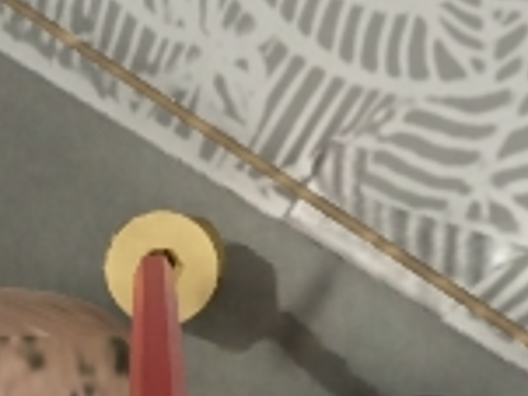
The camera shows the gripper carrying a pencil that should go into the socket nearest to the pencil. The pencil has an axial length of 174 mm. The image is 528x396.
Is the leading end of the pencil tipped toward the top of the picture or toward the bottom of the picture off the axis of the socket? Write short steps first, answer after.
Leading end at (154, 271)
50 mm back along its center line: (156, 344)
If it were straight, that would be at (169, 283)
The difference has a component of 61.5 px toward the bottom of the picture
At about 6.96 px/mm, that's 61.5 / 6.96 = 8.8 mm
Its rear end leans asin(8.8 / 50) = 10° that way, so its leading end points toward the top of the picture
=> up

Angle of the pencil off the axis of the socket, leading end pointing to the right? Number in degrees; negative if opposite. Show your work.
Leading end at (154, 271)
50 mm back along its center line: (156, 344)
If it were straight, that would be at (169, 283)
The difference has a component of 12.7 px to the left
At about 6.94 px/mm, that's 12.7 / 6.94 = 1.8 mm
Its rear end leans asin(1.8 / 50) = 2° that way, so its leading end points to the right
=> +2

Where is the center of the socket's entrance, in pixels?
(162, 268)

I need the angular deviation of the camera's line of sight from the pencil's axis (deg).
12

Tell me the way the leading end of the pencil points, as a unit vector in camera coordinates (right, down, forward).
[0.01, -0.30, 0.95]

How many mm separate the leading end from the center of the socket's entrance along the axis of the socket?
Can't tell exactly when looking along the axis: probably 0 to 26 mm. A look from the side would help.

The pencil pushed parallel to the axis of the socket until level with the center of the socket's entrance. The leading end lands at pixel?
(149, 267)
